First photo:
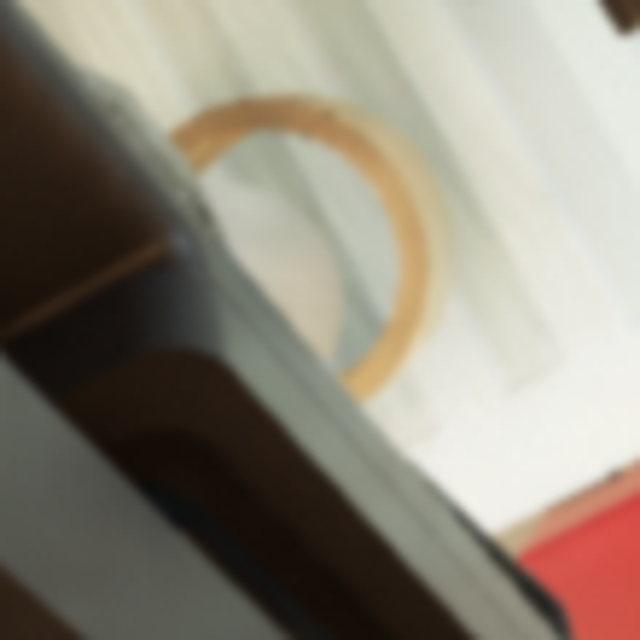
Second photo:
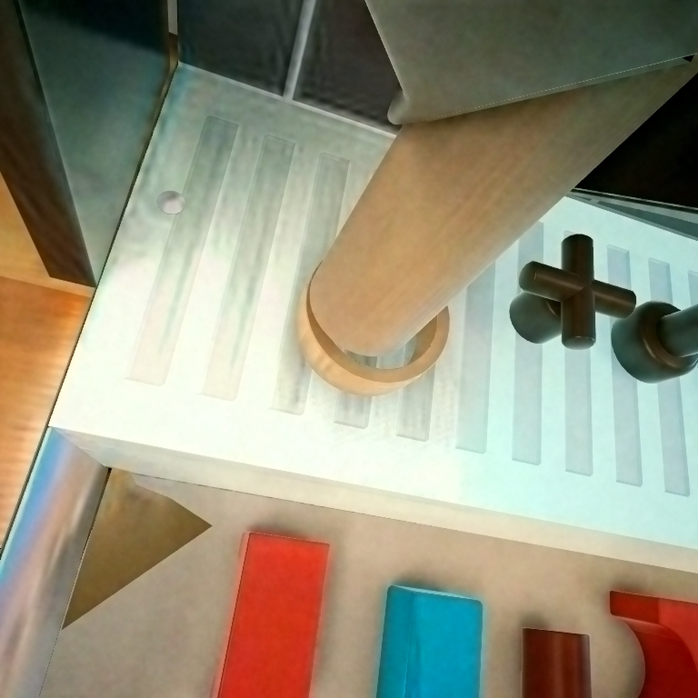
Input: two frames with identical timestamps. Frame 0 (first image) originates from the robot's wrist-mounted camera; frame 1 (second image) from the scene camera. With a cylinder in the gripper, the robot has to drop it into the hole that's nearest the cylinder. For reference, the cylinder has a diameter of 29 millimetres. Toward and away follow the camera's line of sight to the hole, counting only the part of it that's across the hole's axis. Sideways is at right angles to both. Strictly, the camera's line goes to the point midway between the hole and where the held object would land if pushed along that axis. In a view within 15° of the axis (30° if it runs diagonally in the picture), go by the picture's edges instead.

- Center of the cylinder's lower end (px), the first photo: (226, 305)
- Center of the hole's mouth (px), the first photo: (267, 265)
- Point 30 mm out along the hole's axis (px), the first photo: (182, 301)
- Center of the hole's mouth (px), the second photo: (380, 309)
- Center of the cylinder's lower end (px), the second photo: (363, 305)
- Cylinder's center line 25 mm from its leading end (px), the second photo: (409, 248)
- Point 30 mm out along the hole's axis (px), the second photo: (427, 255)
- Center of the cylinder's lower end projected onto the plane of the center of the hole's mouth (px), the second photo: (359, 310)
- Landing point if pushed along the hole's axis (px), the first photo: (236, 301)

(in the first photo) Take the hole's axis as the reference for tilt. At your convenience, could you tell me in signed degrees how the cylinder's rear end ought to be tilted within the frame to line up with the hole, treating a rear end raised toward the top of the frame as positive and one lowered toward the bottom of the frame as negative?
-9°

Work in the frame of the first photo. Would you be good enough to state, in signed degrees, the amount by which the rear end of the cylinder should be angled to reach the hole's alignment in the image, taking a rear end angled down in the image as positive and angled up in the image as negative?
+9°

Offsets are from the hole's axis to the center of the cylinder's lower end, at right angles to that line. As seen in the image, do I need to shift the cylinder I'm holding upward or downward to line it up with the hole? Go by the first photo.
upward

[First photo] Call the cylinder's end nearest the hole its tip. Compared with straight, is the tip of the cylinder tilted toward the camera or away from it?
The tip is tilted 4° away from the camera.

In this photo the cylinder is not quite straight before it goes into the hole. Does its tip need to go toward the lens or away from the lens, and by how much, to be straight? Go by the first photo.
Toward the lens, 4°

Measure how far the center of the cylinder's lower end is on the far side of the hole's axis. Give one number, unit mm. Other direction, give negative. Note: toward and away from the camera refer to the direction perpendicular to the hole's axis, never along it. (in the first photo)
5.5
